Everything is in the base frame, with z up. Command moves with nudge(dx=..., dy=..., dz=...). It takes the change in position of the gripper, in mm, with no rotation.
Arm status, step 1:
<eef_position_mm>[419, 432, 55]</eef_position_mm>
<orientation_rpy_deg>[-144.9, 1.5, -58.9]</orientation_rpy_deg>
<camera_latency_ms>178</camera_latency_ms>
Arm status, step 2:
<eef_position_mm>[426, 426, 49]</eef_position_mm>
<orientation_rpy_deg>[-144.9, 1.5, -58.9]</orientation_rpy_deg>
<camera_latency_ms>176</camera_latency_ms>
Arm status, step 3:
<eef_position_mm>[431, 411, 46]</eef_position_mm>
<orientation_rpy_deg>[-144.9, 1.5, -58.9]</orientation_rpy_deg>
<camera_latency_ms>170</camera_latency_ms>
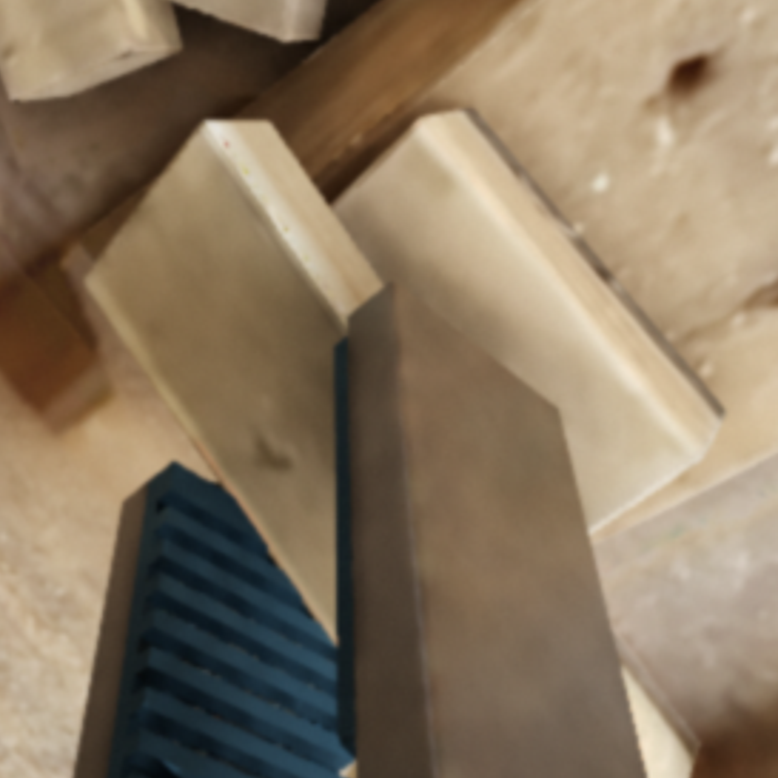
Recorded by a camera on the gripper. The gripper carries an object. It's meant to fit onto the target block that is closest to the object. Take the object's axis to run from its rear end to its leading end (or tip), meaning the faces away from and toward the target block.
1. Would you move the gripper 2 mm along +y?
nudge(dx=0, dy=2, dz=0)
